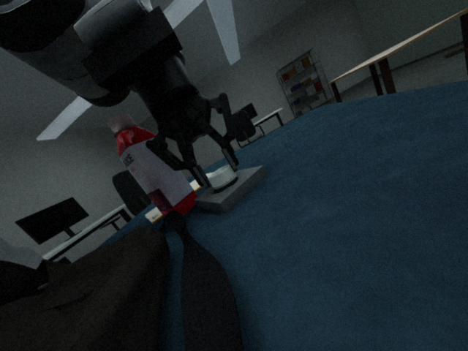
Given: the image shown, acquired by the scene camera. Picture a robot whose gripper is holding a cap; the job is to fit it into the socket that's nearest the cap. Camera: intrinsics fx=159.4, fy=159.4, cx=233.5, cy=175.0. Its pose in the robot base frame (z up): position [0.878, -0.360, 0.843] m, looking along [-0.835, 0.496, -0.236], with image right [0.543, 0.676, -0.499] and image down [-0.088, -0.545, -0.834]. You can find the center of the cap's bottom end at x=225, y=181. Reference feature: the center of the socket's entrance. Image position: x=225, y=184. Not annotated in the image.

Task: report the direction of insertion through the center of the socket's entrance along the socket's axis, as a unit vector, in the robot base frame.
[0.00, 0.00, -1.00]
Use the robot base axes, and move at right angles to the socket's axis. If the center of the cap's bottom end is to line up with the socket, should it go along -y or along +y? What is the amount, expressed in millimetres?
4.9 mm -y
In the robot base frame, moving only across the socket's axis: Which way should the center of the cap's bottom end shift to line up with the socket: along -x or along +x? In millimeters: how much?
Unclear from this view: somewhere between 1.0 mm +x and 14.0 mm +x. I'd look again from closer, or from another side.
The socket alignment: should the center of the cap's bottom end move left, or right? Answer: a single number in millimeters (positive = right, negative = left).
-2.0
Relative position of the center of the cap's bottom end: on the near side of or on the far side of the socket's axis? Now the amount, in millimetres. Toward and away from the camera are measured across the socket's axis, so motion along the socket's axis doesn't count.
Unclear from this view: somewhere between 9.0 mm to the near side and 15.0 mm to the far side. I'd look again from closer, or from another side.
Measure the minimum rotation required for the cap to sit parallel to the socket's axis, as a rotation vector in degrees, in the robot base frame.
[0, 1, 0]
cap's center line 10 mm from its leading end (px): x=221, y=176
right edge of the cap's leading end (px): x=236, y=174
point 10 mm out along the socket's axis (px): x=222, y=179
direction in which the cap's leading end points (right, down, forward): [0.51, 0.83, 0.23]
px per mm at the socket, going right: 0.7
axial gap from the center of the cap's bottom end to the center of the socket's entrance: 2.9 mm
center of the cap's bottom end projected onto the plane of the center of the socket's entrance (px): x=226, y=183
